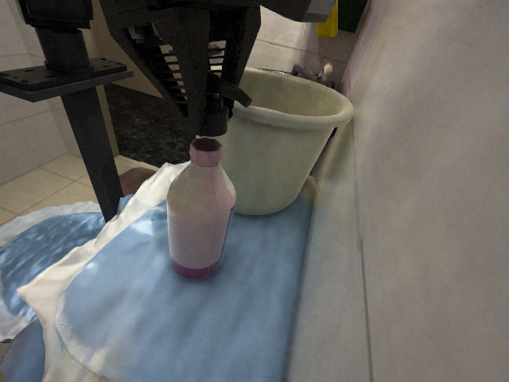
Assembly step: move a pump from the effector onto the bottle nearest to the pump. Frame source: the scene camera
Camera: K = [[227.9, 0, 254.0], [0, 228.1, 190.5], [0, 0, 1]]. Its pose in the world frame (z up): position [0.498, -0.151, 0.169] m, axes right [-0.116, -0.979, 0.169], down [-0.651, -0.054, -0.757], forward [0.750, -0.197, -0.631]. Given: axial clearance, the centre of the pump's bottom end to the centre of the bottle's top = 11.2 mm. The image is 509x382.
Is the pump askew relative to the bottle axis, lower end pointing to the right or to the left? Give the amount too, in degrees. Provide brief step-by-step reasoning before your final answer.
Lower end at [208, 128]
30 mm back along its center line: [208, 90]
If it were straight, that would be at [210, 90]
The difference has a component of 1.6 px to the left
At about 1.4 px/mm, that's 1.6 / 1.4 = 1.1 mm
Its upper end leans asin(1.1 / 30) = 2° that way, so its lower end points to the right
Final answer: Right, 2 degrees

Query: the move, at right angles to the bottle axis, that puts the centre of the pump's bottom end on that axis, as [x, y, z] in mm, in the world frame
[-7.0, 1.1, 0.0]

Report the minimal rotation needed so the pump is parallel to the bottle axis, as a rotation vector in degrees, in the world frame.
[2, 1, 0]

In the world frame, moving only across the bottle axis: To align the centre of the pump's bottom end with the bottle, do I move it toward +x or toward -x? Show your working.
Move to the right ≈ -1.2 mm, along [0.02, -1.00, 0.00]
Move further from the camera ≈ -7.0 mm, along [1.00, 0.02, 0.00]
x: -1.2 × 0.02 + -7.0 × 1.0 = -7.0 mm
Final answer: -x

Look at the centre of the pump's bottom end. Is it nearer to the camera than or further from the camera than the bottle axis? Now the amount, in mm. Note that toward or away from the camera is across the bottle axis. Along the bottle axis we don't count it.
Further, 7.0 mm
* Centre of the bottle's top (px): [206, 144]
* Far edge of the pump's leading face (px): [209, 120]
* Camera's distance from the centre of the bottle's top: 19.6 cm
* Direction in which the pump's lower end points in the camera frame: [-0.13, 0.75, 0.65]
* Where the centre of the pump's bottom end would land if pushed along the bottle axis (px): [208, 140]
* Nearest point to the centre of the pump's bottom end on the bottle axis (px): [207, 131]
